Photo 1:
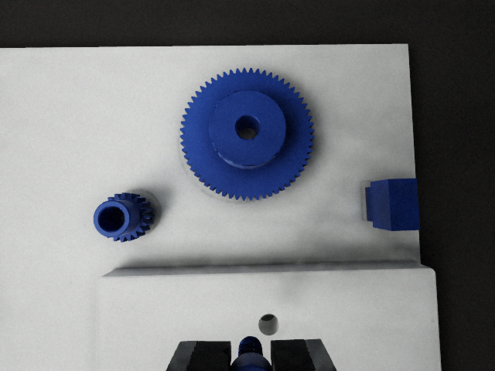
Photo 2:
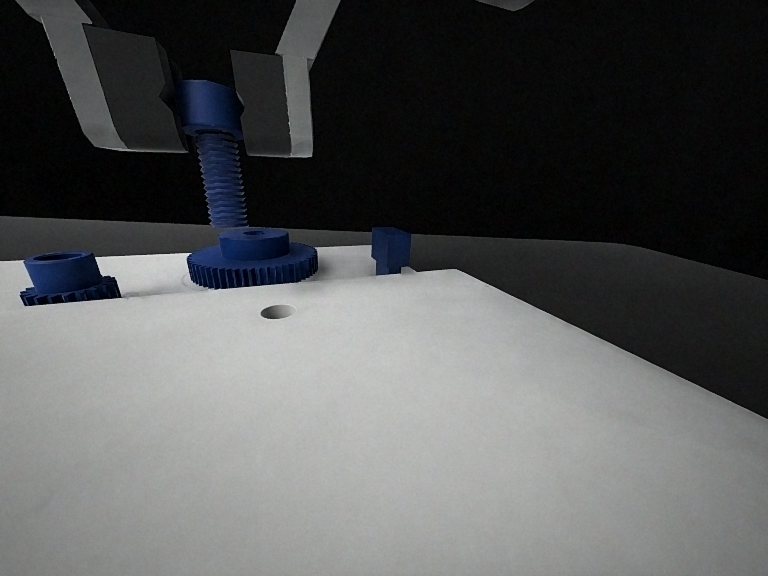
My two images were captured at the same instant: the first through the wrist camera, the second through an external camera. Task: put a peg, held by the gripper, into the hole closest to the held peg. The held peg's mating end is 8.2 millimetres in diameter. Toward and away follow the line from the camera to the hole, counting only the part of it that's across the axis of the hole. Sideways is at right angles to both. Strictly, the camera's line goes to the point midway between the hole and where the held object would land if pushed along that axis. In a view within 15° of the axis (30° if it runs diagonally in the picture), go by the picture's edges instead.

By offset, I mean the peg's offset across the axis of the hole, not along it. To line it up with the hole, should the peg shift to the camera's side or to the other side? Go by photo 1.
the other side

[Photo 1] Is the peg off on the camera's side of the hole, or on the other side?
the camera's side

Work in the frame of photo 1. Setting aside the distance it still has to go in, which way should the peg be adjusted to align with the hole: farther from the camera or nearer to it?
Farther

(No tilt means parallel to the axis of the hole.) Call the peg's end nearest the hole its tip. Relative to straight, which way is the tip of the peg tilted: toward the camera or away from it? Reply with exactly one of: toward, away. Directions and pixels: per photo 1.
away

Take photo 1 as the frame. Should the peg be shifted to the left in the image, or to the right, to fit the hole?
It should be shifted to the right.

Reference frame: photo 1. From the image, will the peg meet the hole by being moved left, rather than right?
No

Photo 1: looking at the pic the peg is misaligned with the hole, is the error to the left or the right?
to the left
